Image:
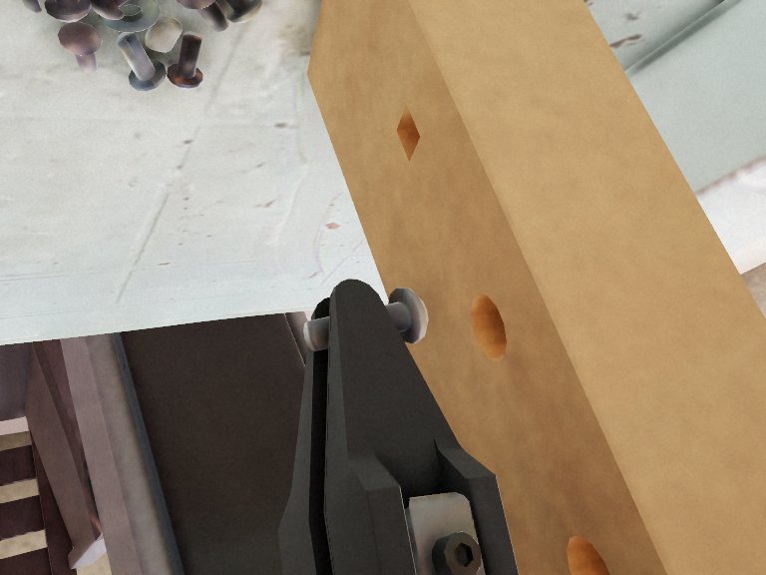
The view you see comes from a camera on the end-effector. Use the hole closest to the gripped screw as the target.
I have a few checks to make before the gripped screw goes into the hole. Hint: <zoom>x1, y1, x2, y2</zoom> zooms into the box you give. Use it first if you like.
<zoom>260, 190, 540, 470</zoom>
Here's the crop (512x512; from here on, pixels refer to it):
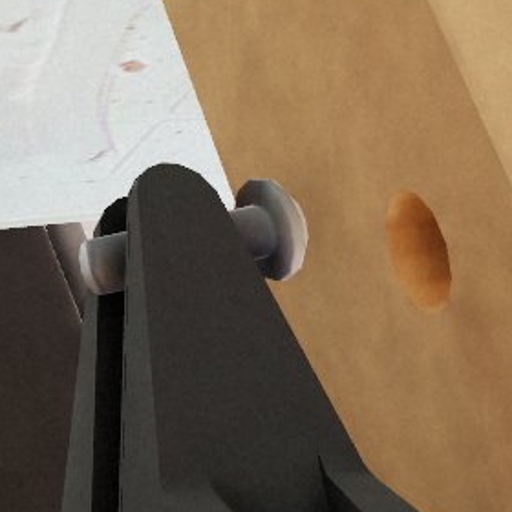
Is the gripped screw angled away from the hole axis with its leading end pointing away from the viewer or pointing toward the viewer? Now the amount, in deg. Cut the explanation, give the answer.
away, 13 deg
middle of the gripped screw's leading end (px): (286, 225)
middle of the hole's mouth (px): (417, 251)
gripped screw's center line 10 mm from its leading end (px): (195, 245)
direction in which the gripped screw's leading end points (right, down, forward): [0.82, -0.16, 0.55]
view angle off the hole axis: 63 deg
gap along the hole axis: 12.5 mm
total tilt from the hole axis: 13 deg
